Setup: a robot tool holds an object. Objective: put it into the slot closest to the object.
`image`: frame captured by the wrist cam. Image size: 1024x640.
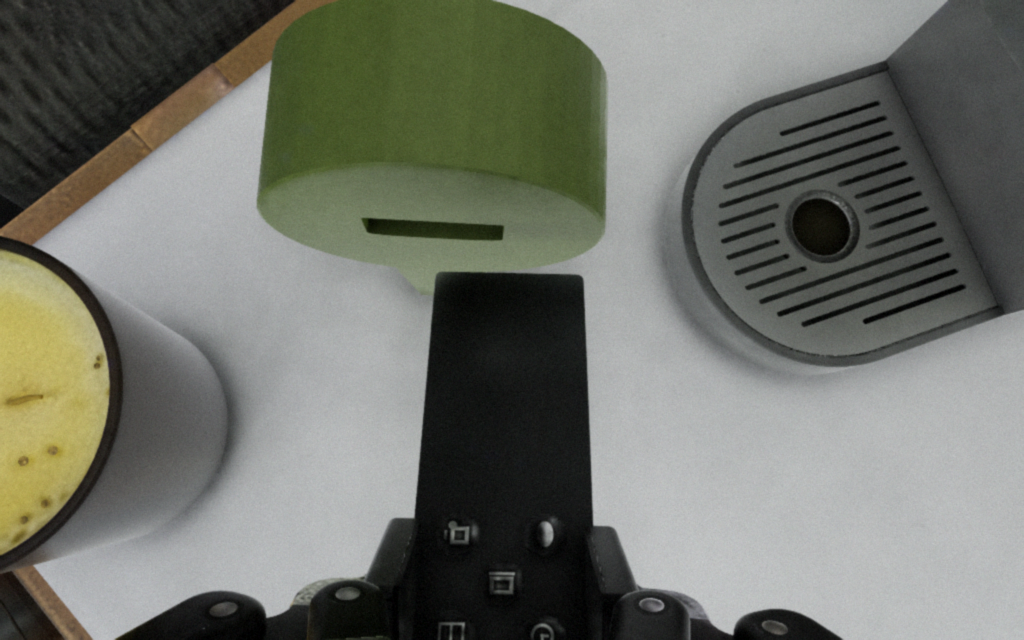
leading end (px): [509, 287]
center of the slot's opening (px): [434, 230]
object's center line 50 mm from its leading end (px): [504, 463]
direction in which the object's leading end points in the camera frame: [0.02, -0.85, 0.53]
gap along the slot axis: 18.2 mm
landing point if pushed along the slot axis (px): [512, 223]

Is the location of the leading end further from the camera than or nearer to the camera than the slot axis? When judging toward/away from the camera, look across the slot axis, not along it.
nearer

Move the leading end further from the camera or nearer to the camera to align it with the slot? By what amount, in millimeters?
further, 10.7 mm

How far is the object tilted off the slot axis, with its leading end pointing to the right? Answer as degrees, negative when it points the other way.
0

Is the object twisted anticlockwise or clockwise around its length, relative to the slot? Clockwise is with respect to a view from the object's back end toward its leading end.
anticlockwise

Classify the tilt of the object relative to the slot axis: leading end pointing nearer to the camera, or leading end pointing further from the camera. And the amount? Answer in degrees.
further, 21°

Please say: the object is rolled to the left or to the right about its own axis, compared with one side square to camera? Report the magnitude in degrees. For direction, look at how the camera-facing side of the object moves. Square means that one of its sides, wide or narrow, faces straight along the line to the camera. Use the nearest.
left, 1°
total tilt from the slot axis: 21°
